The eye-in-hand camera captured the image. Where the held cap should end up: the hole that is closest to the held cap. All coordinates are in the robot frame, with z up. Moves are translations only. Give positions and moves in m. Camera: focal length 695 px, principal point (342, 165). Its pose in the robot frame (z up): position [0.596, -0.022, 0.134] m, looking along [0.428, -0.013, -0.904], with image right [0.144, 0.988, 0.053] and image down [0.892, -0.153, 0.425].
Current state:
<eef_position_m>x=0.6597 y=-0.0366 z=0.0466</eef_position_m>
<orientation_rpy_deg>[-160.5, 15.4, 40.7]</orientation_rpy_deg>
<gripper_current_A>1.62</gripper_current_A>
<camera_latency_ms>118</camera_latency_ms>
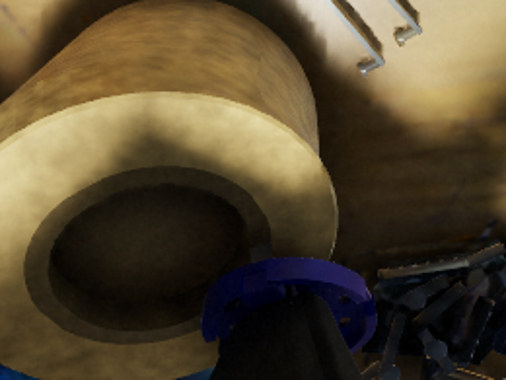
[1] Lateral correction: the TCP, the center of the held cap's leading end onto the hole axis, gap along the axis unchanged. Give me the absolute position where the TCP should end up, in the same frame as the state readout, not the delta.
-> x=0.6492 y=-0.0544 z=0.0541
